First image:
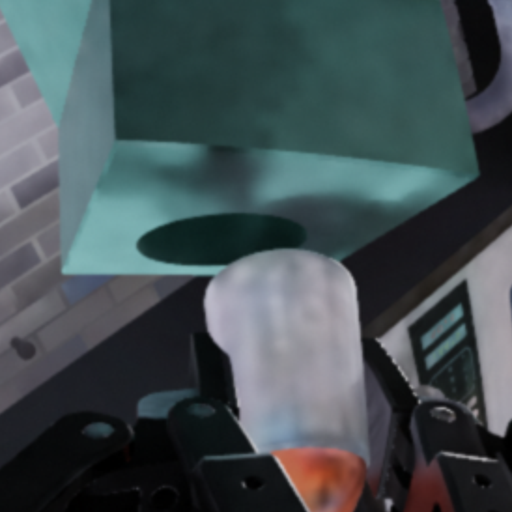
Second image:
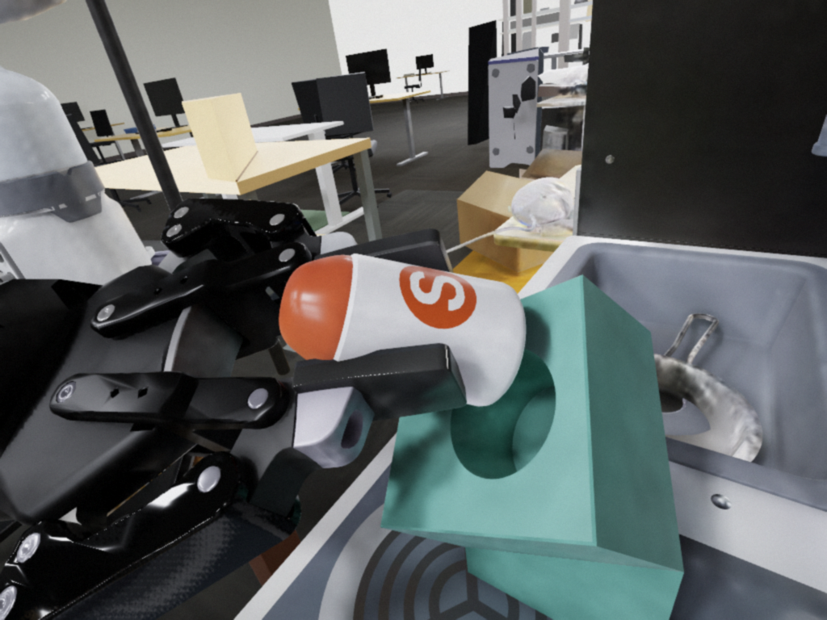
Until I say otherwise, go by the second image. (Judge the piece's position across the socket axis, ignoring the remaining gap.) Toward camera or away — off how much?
3.8 mm away from the camera.
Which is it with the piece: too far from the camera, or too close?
Too far from the camera, 3.8 mm.
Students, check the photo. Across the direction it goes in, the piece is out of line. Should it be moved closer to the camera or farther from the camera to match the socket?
Closer
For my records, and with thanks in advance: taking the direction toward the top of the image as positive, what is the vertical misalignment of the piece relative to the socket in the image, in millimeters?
+15.9 mm
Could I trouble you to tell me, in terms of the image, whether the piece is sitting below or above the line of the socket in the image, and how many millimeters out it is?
Above, 15.9 mm
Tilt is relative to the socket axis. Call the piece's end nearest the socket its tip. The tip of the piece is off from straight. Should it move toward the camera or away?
away
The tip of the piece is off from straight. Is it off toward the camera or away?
toward
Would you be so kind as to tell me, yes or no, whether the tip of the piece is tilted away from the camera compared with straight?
No
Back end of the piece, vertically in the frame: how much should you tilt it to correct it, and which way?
16°, up
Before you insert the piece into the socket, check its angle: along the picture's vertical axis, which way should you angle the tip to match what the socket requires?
Down
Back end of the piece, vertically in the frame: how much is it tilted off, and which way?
16°, down
